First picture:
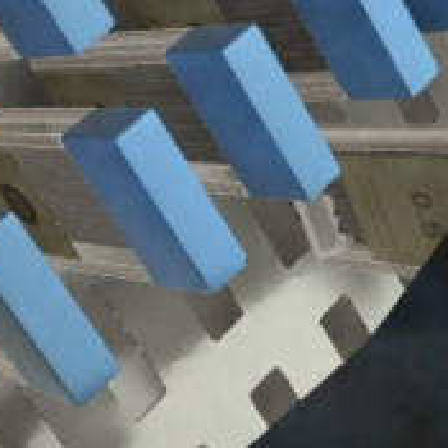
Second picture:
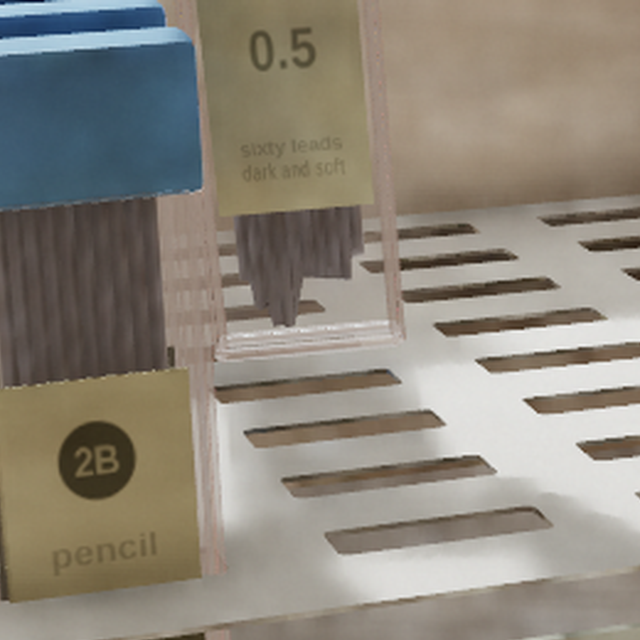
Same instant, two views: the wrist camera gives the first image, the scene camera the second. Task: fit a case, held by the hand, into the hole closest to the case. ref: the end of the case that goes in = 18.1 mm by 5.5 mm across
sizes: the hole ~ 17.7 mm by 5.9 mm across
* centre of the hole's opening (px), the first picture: (269, 204)
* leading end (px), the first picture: (308, 194)
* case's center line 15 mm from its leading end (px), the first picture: (372, 199)
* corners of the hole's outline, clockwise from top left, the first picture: (220, 164), (251, 135), (316, 242), (287, 272)
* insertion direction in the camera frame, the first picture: [-0.64, 0.04, 0.76]
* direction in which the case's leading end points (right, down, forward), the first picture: [-0.56, 0.05, 0.83]
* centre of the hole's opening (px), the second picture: (306, 385)
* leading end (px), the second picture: (310, 345)
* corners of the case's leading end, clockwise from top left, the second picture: (214, 344), (402, 327), (406, 347), (214, 364)
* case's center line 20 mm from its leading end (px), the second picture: (290, 142)
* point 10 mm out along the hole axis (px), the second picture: (301, 282)
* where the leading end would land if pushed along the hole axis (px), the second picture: (311, 372)
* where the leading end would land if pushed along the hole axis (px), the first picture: (295, 193)

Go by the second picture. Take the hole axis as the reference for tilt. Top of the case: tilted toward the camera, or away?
Toward

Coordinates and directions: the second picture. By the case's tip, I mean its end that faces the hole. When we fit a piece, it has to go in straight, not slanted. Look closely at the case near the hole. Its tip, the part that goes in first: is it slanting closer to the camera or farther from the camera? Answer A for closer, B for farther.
B

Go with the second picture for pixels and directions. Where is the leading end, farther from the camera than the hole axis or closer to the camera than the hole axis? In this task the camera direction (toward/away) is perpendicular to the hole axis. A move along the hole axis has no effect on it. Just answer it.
farther

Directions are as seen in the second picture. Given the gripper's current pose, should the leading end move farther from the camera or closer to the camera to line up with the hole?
closer

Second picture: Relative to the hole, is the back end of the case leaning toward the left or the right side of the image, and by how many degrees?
Toward the left side, 3 degrees

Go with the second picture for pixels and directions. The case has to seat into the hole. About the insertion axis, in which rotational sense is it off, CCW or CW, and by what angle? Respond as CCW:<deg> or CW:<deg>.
CW:13

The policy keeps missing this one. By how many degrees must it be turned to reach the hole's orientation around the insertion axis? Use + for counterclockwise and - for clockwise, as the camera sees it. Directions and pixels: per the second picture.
13°
